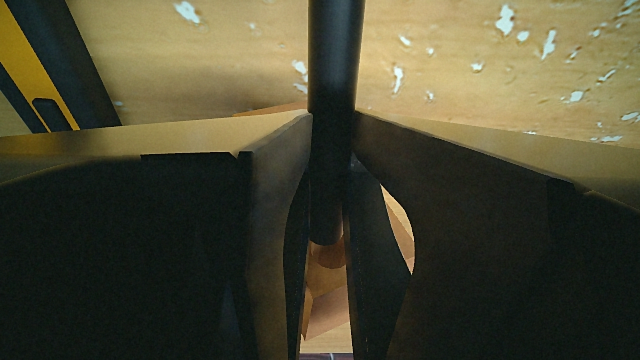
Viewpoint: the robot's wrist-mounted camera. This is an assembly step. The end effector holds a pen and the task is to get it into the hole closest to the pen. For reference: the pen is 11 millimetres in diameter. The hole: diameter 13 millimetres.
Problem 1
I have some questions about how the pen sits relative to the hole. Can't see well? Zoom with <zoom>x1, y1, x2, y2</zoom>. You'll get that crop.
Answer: <zoom>200, 70, 420, 290</zoom>
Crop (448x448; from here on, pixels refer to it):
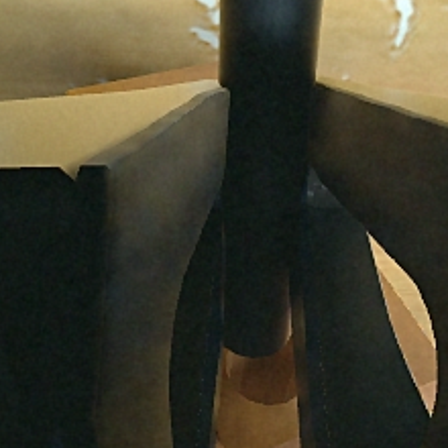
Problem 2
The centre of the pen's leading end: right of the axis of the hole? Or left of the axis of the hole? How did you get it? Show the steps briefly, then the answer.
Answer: Leading end at (253, 335), hole at (267, 366)
Gap along the axis ≈ 5.4 mm
Pushed straight in, it lands at (249, 354)
Its miss has a component of 20.5 px left
Scale that way ≈ 6.53 px/mm
Offset = 20.5 / 6.53 = 3.1 mm
Answer: Left
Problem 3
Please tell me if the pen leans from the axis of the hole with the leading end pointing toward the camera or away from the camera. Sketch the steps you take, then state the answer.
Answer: If it were straight, the pen would be seen about 32° from end-on
It's seen about 45° from end-on
Its tail end leans 45 - 32 = 13° away from the camera, so its leading end points toward the camera
Answer: Toward
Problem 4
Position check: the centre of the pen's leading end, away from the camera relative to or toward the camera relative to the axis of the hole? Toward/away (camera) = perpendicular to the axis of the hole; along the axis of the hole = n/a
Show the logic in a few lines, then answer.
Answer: Leading end at (253, 335), hole at (267, 366)
Gap along the axis ≈ 5.4 mm
Pushed straight in, it lands at (249, 354)
Its miss has a component of 7.6 px away from the camera
Scale that way ≈ 5.74 px/mm
Offset = 7.6 / 5.74 = 1.3 mm
Answer: Away
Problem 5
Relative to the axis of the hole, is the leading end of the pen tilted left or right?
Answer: Right
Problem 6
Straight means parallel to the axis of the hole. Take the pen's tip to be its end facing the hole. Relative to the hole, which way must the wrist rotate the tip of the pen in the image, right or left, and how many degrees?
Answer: Left, 6 degrees
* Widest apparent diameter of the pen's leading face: 73 px
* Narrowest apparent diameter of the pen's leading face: 53 px
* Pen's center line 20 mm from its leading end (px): (258, 226)
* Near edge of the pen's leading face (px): (245, 362)
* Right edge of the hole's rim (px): (309, 375)
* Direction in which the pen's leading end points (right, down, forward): [-0.03, 0.81, 0.59]
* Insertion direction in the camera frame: [-0.09, 0.65, 0.75]
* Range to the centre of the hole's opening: 10.4 cm
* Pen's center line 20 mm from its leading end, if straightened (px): (269, 251)
